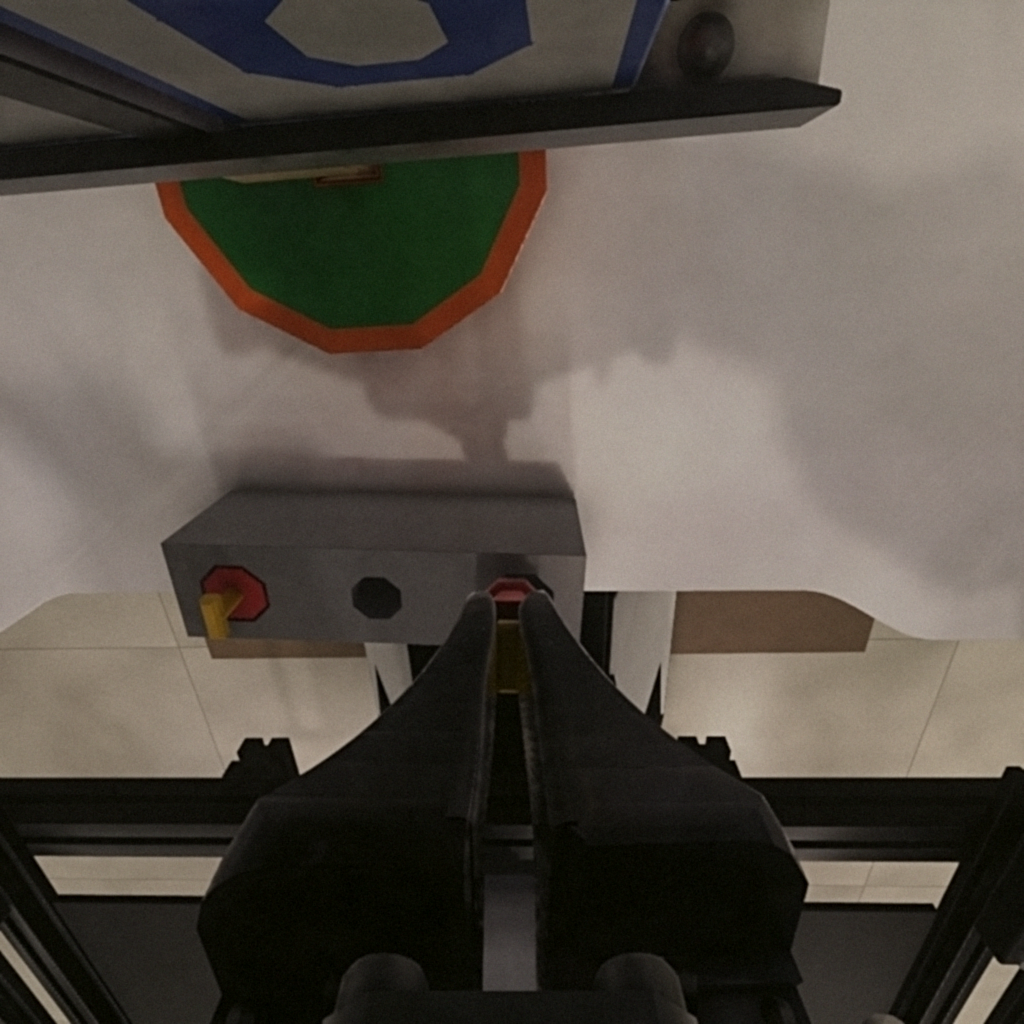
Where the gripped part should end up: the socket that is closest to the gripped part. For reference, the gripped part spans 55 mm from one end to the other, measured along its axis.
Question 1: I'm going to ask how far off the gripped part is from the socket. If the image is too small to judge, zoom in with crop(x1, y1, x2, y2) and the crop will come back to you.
crop(320, 470, 720, 870)
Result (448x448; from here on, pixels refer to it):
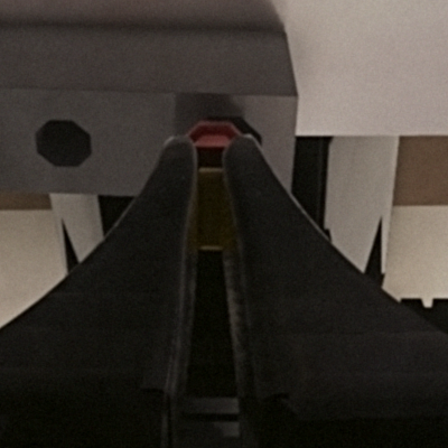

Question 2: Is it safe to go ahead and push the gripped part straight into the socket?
No. Tilt the gripped part's tail end 24° away from the viewer, pivoting on its leading end. Shift the gripped part 3 mm to the right and 2 mm away from the viewer. Then slide it straight in.

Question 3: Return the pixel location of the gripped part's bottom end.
(214, 155)

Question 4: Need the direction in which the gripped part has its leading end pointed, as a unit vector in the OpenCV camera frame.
[0.01, -0.01, 1.00]

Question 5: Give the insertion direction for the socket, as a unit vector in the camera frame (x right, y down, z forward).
[0.03, -0.42, 0.91]

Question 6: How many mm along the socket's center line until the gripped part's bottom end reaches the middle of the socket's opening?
6 mm

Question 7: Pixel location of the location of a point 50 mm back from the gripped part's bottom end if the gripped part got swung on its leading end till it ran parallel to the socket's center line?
(206, 302)

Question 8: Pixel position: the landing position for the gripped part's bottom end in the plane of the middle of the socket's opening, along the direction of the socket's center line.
(215, 142)

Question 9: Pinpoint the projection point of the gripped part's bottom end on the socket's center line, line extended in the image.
(223, 161)

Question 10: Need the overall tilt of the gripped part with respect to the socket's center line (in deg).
24°
